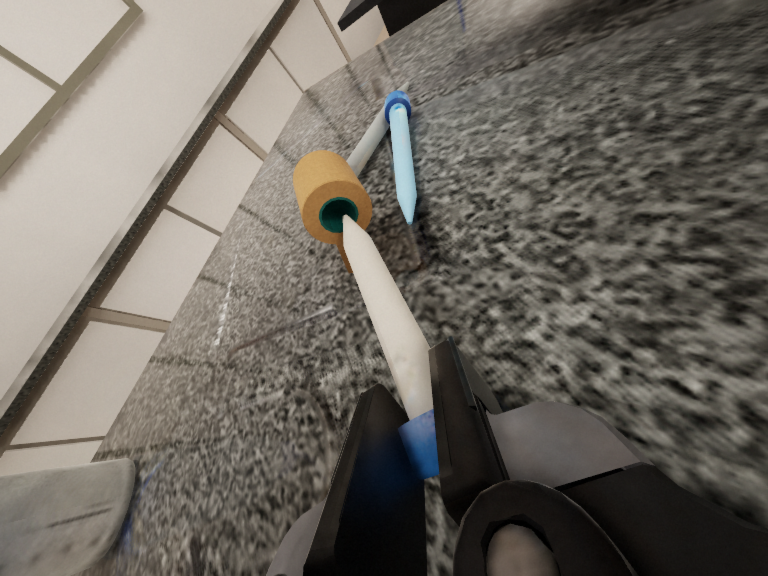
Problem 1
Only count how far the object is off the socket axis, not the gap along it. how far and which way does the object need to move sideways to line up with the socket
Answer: 2.7 mm left
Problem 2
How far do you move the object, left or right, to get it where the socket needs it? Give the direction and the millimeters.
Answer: 2.7 mm left
